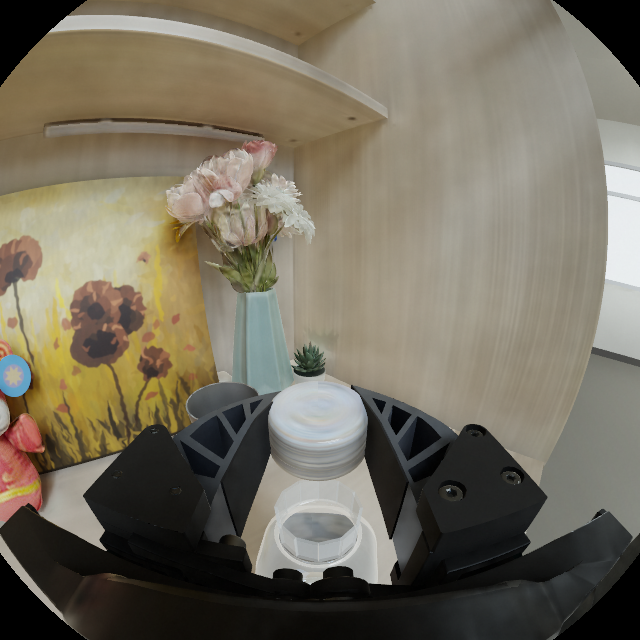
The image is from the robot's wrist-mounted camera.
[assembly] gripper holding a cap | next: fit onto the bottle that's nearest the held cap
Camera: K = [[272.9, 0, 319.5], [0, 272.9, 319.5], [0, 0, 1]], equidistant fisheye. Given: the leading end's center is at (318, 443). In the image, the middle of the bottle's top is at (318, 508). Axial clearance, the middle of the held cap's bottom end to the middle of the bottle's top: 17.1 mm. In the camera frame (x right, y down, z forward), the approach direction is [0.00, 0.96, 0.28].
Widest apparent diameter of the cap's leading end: 97 px
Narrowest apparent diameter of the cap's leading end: 68 px
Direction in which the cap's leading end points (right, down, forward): [0.00, 0.94, 0.35]
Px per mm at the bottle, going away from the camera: 1.9
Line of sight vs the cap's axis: 43 degrees
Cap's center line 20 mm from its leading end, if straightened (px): (318, 405)
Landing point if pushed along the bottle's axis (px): (318, 470)

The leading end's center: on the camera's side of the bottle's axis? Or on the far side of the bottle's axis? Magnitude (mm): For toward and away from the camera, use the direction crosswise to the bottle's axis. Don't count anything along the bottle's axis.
Far side, 22 mm

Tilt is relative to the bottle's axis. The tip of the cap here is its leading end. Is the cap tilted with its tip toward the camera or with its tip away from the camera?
It's tilted 5° with its tip away from the camera.

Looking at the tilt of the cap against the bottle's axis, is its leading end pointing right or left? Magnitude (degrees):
0 degrees
